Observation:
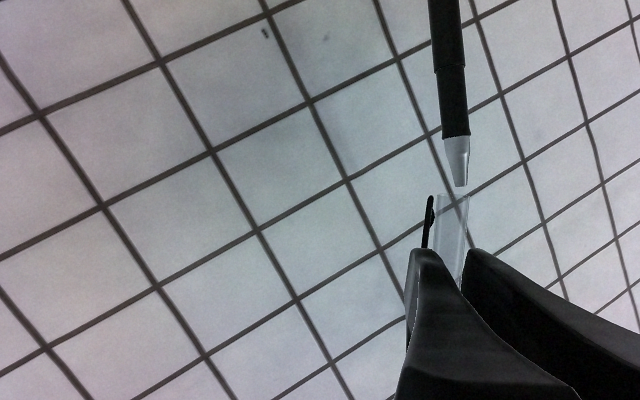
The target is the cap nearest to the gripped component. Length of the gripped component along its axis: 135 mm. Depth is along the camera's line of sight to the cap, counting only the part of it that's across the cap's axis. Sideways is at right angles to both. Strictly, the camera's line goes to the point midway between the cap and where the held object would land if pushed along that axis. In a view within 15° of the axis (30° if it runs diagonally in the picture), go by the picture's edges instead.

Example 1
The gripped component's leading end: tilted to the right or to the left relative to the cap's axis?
right

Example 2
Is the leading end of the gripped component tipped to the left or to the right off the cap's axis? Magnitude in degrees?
10.4° right

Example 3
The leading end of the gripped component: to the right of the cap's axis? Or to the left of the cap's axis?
right

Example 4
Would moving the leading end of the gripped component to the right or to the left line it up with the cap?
left

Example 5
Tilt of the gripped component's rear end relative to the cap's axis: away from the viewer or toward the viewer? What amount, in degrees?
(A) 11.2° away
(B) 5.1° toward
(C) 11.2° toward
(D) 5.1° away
D
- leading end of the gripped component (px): (461, 186)
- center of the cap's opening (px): (453, 195)
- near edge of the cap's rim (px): (452, 197)
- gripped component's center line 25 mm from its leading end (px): (453, 106)
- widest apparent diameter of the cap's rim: 31 px
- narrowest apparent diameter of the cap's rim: 3 px
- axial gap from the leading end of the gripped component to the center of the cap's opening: 2.8 mm
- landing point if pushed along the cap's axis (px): (460, 195)
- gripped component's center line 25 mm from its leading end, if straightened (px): (469, 104)
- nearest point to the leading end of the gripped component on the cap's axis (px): (454, 186)
